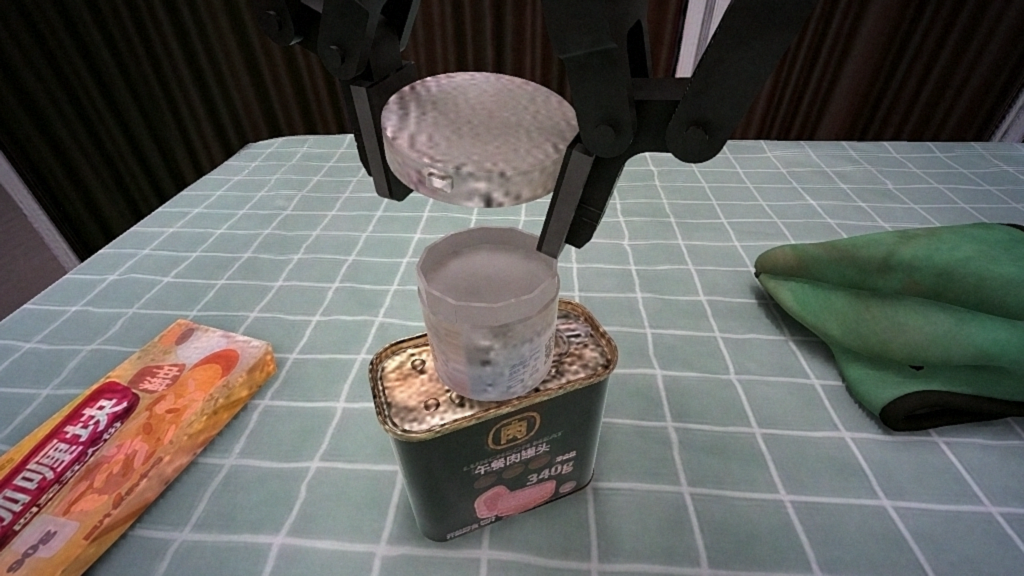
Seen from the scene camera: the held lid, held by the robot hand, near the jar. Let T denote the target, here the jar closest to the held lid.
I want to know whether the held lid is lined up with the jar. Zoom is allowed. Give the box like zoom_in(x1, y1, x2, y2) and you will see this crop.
zoom_in(320, 30, 690, 400)
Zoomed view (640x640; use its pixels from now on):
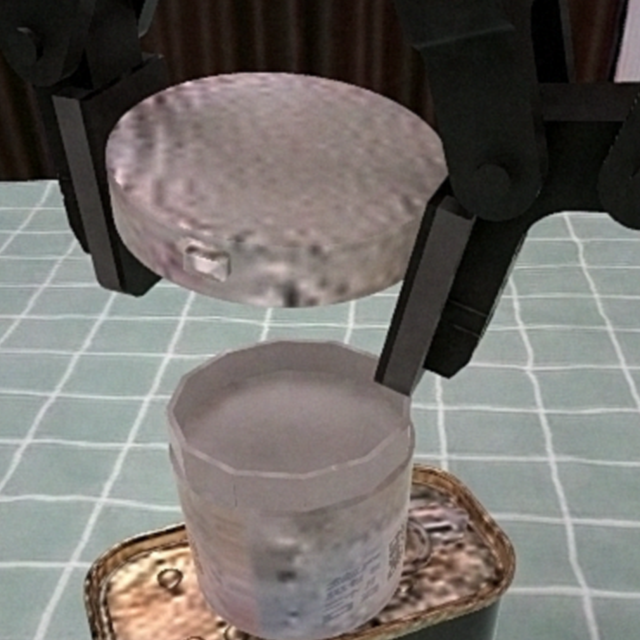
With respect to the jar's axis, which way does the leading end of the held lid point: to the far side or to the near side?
far side
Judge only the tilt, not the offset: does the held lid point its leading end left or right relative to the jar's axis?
left
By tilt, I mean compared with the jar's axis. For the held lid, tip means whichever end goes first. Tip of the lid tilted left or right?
Left
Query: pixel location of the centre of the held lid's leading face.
[279, 207]
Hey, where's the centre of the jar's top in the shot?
[290, 400]
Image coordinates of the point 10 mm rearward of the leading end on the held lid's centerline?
[281, 151]
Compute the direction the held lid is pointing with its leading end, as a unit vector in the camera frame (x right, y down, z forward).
[-0.07, 0.67, 0.74]
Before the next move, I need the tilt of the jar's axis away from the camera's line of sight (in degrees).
55°
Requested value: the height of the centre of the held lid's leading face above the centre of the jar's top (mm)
39 mm
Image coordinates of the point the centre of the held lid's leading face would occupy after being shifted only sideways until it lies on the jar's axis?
[278, 208]
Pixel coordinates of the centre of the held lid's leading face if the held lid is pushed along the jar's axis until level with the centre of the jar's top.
[291, 398]
